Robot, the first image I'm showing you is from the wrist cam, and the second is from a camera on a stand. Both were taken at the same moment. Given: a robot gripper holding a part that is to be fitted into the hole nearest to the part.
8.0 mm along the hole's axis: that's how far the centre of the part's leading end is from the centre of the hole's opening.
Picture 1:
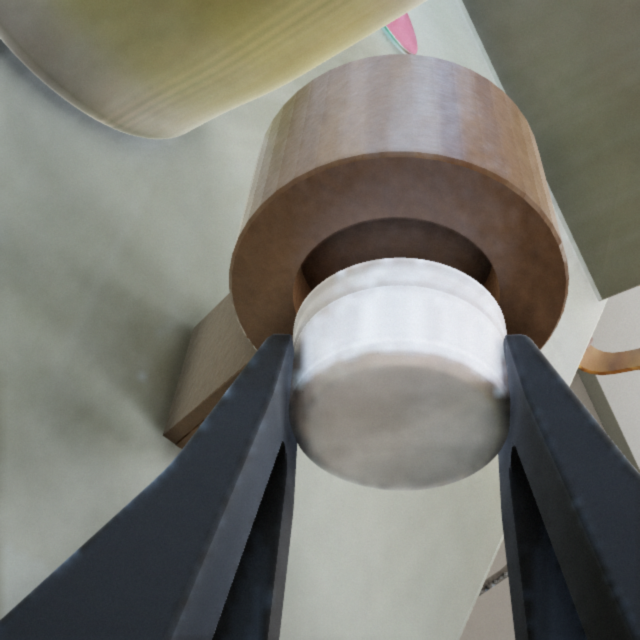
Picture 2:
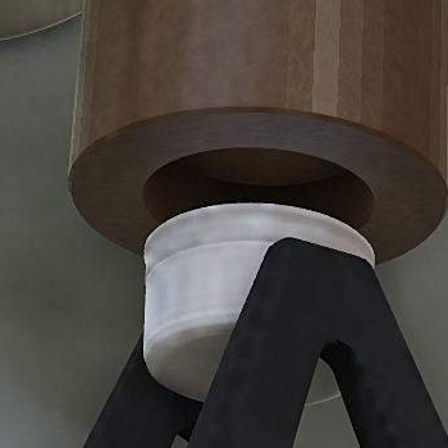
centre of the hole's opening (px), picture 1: (394,301)
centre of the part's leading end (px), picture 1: (398,338)
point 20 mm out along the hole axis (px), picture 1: (394,398)
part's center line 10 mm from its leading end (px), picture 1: (398,388)
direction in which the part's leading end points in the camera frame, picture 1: [0.07, -0.68, 0.73]
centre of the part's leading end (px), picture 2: (259,253)
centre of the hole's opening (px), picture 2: (258,201)
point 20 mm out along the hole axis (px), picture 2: (252,334)
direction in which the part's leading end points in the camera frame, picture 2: [0.03, -0.89, 0.45]
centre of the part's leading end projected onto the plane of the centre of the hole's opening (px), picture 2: (262,200)
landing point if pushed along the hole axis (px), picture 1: (398,302)
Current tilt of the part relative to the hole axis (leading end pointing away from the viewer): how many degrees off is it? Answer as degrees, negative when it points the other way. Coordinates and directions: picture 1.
0
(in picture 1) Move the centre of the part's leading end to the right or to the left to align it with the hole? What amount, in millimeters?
1 mm left
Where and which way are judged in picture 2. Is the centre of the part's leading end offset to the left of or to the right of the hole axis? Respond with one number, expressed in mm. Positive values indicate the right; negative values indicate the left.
1
